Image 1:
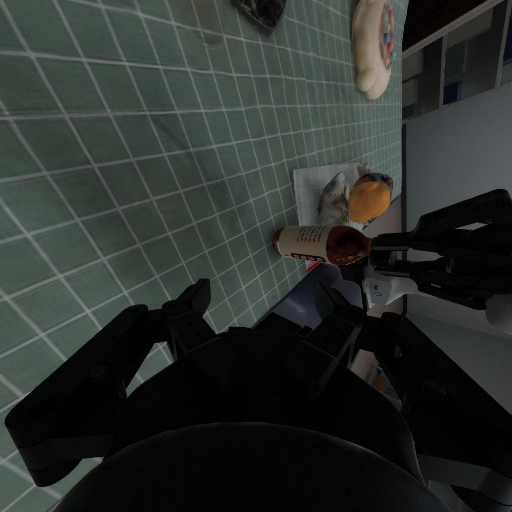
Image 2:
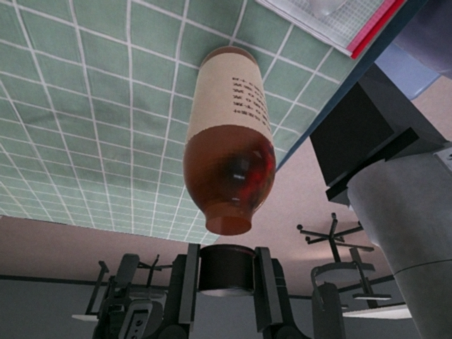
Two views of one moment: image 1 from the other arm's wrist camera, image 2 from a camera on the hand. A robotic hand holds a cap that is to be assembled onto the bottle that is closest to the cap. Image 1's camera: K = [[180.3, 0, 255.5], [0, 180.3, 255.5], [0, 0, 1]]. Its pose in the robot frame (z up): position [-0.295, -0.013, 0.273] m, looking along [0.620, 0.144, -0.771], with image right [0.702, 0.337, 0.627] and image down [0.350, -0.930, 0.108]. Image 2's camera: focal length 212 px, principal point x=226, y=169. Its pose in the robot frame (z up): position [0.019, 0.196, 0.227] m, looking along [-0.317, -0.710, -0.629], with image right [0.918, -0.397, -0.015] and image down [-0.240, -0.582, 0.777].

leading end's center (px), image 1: x=374, y=255
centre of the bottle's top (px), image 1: x=370, y=247
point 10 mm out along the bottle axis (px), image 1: x=378, y=247
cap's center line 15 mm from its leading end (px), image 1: x=388, y=256
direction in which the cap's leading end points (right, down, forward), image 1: [-0.60, -0.12, 0.79]
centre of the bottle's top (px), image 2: x=228, y=226
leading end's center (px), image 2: x=227, y=252
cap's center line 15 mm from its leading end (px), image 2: x=226, y=281
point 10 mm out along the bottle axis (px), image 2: x=228, y=244
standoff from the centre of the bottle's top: 9.7 mm
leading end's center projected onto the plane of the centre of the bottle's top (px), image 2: x=227, y=236
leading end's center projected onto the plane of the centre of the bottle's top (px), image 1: x=367, y=254

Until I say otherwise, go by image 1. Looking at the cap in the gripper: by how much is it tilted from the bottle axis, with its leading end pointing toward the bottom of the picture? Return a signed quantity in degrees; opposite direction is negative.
-1

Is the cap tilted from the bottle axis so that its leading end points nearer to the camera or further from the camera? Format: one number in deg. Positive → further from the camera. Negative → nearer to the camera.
2

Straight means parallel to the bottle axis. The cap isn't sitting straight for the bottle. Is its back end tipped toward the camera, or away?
Toward

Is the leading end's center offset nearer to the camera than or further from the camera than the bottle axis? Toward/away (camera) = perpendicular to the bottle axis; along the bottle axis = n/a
nearer

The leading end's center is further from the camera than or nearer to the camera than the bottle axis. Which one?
nearer

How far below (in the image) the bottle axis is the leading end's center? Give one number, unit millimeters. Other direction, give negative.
10.5

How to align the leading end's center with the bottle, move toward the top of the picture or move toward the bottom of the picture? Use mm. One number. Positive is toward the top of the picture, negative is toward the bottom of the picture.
10.5
